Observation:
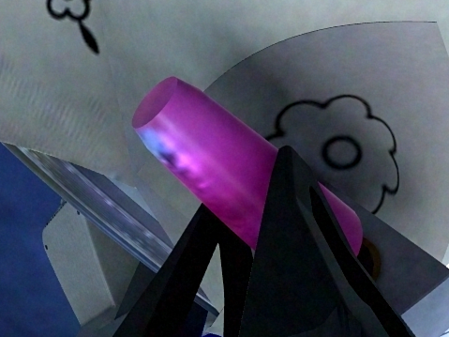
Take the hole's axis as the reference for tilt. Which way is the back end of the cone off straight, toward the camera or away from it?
Toward the camera, by 11°.
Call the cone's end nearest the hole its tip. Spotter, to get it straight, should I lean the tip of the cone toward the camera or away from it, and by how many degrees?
Toward the camera, 11°
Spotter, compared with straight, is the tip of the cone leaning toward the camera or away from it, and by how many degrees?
Away from the camera, 11°
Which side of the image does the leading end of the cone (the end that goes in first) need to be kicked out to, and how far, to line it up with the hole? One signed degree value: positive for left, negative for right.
17°
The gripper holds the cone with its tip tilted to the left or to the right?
The tip is tilted to the right.
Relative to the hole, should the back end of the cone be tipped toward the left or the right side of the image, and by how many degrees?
Toward the right side, 17 degrees
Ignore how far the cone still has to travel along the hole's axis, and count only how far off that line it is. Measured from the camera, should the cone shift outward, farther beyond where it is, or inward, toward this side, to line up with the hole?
Outward
